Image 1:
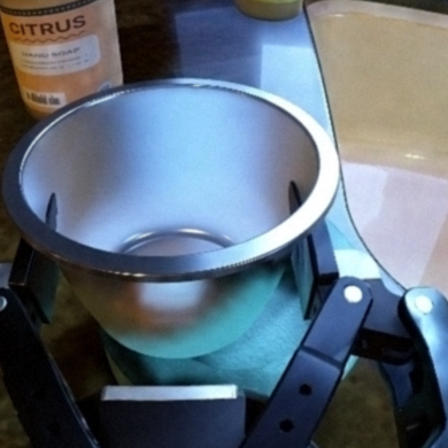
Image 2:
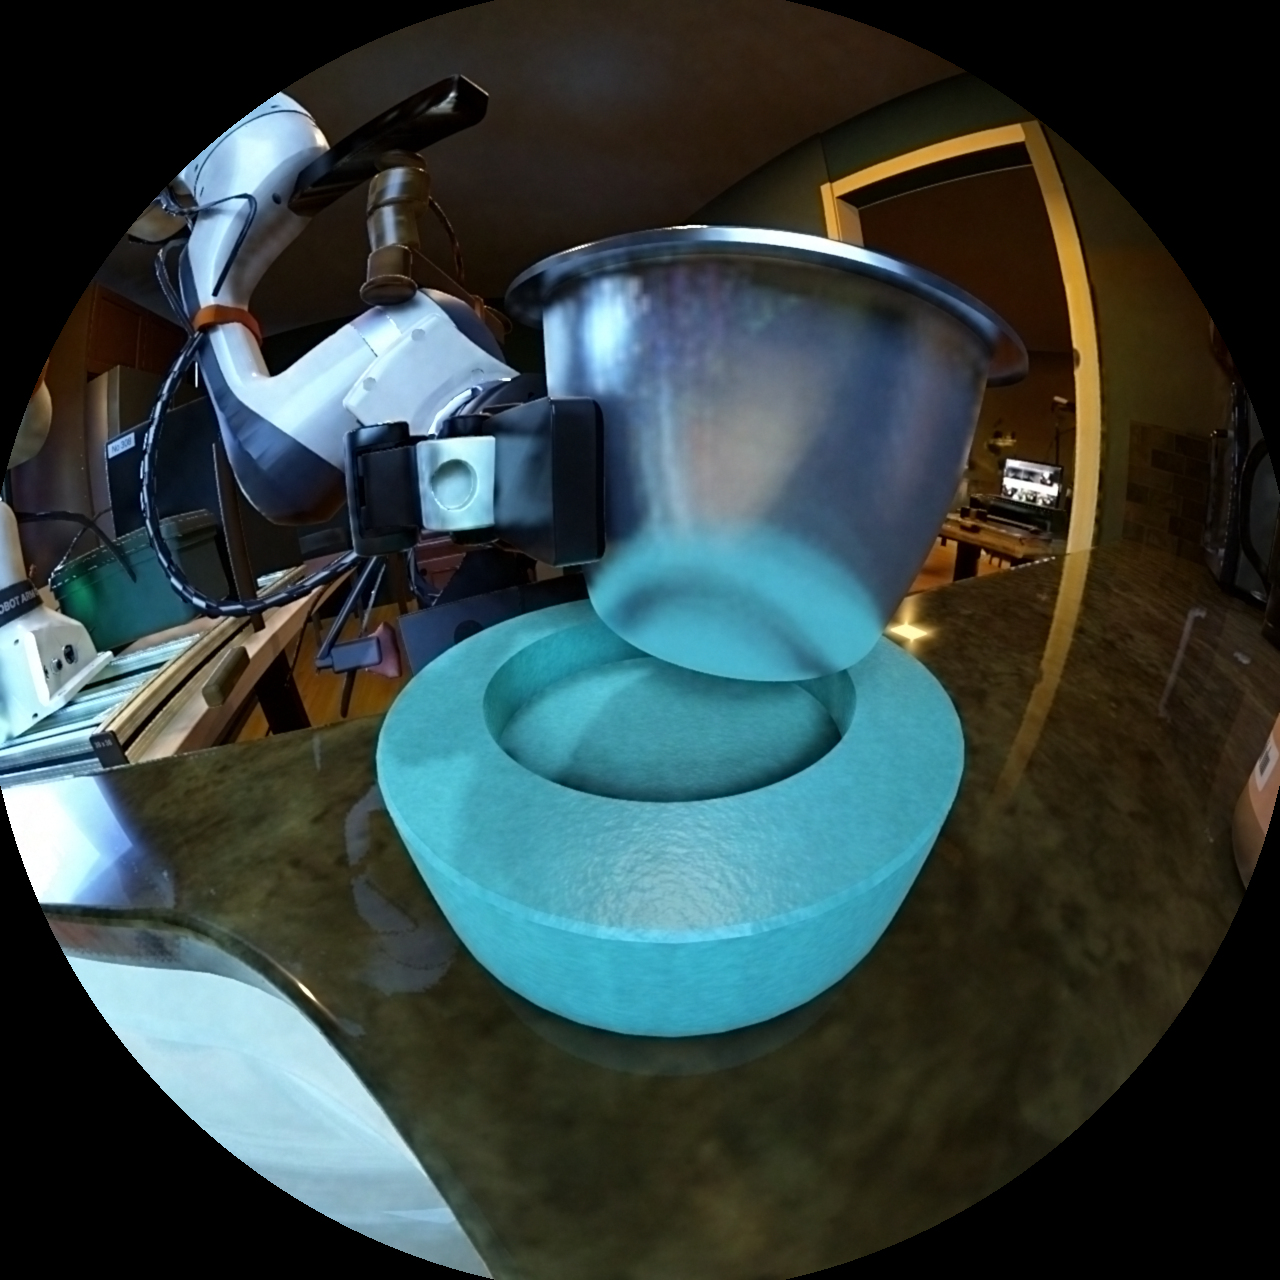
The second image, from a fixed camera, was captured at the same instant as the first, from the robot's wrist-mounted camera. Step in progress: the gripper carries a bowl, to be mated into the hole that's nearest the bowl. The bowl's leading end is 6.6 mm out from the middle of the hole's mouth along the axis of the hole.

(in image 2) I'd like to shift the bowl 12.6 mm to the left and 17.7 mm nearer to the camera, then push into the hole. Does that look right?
No. Tilt the bowl's top 7° to the left and 6° further from the camera, pivoting on its leading end. Then make that move, and guide it straight in.
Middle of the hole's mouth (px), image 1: (235, 284)
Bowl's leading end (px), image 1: (177, 289)
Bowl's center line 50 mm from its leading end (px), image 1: (169, 171)
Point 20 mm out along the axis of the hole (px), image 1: (240, 252)
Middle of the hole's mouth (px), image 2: (668, 673)
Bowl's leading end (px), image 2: (734, 607)
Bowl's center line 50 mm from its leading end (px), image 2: (764, 361)
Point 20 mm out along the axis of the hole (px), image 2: (666, 565)
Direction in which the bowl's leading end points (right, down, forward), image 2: [-0.05, 0.87, 0.49]
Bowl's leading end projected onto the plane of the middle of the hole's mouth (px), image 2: (733, 636)
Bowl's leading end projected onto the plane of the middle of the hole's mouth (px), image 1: (177, 298)
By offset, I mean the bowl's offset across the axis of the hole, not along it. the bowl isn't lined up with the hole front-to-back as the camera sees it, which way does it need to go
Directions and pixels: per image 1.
back, away from the camera
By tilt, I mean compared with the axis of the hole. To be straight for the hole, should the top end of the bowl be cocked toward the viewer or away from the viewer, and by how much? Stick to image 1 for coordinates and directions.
Toward the viewer, 8°
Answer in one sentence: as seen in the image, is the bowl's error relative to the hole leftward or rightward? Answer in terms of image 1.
Its error is leftward.
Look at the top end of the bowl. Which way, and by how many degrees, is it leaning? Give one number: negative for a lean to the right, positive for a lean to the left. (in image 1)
+2°
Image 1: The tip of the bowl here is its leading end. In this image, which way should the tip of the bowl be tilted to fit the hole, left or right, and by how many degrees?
Left, 2 degrees
